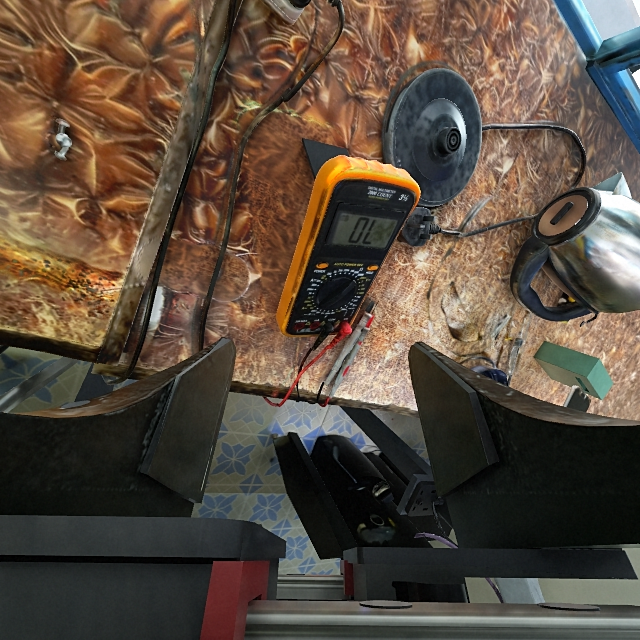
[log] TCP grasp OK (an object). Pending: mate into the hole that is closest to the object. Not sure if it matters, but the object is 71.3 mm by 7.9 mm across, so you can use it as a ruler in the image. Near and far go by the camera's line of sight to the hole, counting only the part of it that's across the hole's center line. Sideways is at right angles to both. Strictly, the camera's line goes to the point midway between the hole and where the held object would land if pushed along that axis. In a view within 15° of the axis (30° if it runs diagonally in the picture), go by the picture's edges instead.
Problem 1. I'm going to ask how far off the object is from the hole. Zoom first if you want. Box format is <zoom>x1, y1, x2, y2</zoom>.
<zoom>540, 350, 640, 450</zoom>
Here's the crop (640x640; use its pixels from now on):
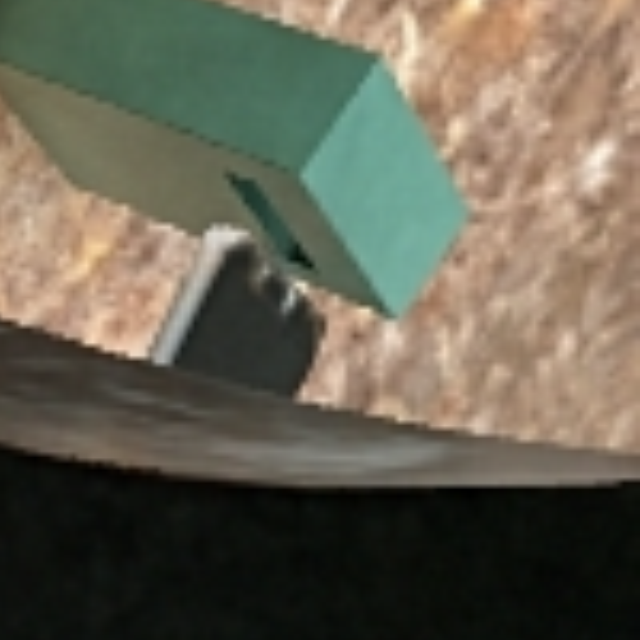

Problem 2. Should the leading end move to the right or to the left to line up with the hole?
left

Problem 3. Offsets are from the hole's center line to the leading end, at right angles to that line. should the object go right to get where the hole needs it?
no

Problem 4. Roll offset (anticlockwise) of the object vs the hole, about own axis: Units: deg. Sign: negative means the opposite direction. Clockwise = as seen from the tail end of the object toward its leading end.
6

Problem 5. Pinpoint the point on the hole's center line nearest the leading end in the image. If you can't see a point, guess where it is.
(237, 273)

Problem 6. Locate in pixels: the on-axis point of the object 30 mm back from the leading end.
(229, 358)

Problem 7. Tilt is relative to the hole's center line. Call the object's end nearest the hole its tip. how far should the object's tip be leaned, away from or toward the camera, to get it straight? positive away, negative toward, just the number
-3°

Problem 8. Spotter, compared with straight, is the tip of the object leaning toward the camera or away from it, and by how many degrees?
Away from the camera, 3°

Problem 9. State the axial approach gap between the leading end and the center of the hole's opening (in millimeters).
18.7 mm

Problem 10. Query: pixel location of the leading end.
(273, 269)

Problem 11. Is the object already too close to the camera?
Yes

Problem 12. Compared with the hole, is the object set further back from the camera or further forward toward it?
Further forward

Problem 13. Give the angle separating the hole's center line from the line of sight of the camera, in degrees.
76°

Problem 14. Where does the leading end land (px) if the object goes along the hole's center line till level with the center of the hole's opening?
(308, 217)

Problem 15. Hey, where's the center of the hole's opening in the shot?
(271, 223)
